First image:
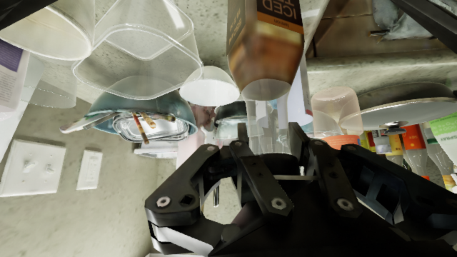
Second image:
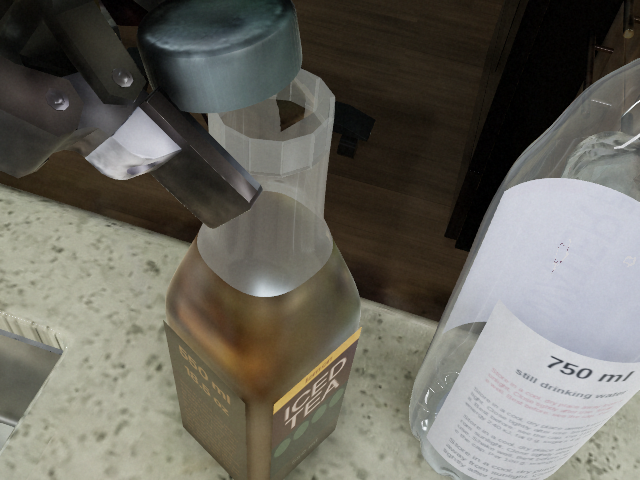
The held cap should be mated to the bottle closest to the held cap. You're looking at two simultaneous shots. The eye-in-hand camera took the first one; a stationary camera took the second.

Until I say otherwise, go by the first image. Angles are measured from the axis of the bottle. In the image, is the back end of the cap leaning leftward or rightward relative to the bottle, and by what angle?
Rightward, 2°
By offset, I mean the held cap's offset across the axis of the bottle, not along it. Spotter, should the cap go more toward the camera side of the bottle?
No
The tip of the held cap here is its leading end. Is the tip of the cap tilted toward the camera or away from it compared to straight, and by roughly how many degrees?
Away from the camera, 13°
